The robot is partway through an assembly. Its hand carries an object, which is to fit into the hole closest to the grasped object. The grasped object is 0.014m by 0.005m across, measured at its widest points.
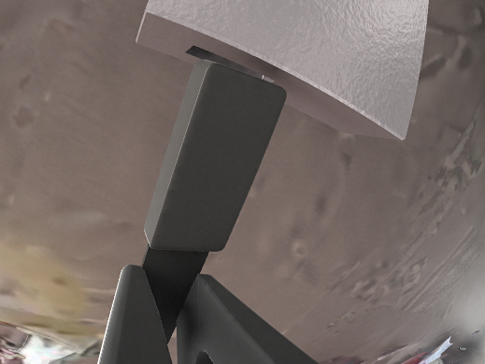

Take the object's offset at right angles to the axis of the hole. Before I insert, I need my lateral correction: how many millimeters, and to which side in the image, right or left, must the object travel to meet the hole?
2.5 mm, left
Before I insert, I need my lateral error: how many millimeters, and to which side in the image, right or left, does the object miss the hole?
2.5 mm, right
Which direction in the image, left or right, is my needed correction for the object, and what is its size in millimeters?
Left, 2.5 mm
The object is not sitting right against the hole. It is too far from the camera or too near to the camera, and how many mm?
Too near to the camera, by 7.0 mm.
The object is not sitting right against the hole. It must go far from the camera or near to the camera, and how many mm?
Far from the camera, by 7.0 mm.
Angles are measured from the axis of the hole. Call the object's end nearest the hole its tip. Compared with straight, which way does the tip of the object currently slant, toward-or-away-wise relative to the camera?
Toward the camera
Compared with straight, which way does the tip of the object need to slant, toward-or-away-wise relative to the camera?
Away from the camera
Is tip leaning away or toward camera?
toward
